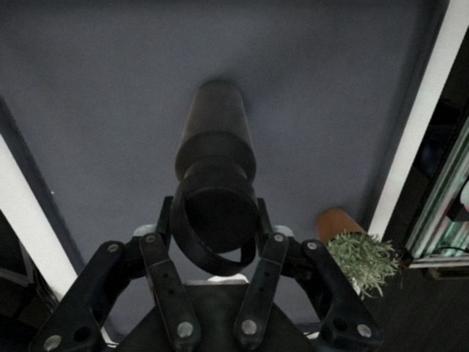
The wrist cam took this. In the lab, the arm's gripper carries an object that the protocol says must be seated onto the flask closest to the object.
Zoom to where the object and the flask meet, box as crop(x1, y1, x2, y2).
crop(130, 90, 320, 280)
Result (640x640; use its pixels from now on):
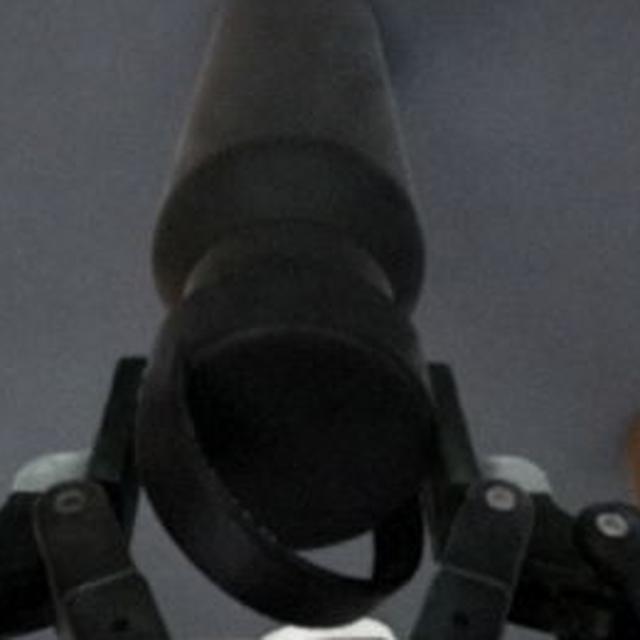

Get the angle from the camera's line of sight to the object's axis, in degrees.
38.6°

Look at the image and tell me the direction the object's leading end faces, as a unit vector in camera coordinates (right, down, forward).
[-0.06, -0.54, 0.84]

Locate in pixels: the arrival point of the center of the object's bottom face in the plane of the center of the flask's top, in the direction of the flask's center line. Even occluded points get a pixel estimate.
(289, 341)

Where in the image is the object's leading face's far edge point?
(286, 477)

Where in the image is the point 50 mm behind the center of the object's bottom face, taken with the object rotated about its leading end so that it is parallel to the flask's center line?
(284, 560)

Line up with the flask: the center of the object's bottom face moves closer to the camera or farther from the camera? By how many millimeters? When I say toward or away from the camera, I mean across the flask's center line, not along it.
Farther, 3.5 mm

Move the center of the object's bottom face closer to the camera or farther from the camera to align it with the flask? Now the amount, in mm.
Farther, 3.5 mm

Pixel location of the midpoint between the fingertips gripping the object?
(286, 384)

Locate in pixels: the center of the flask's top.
(287, 353)
